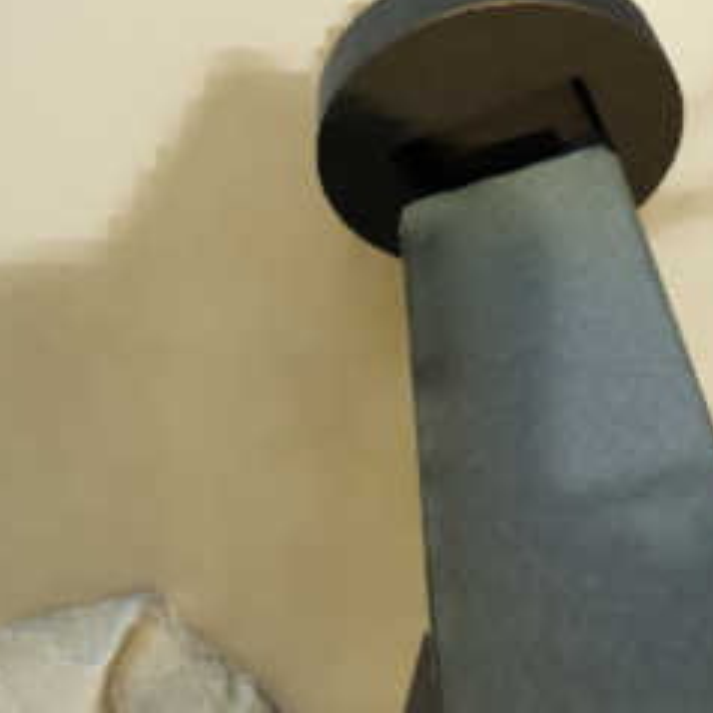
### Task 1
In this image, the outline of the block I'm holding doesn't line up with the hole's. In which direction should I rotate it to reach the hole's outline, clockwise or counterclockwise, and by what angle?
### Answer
Counterclockwise, 6°.
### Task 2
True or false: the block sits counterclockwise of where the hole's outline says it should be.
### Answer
False.
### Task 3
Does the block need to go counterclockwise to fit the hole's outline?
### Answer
Yes
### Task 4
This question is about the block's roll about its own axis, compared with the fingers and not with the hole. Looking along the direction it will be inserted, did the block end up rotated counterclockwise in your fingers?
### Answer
No
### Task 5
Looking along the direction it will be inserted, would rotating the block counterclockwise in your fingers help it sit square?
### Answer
Yes
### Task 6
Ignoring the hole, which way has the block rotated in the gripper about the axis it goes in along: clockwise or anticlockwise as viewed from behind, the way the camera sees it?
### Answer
clockwise
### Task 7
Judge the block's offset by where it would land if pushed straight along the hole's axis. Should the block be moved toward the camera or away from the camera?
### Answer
away from the camera
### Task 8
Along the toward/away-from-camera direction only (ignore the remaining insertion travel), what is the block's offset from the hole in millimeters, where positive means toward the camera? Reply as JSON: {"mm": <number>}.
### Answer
{"mm": 3.7}
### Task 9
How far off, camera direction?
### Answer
3.7 mm too close to the camera.
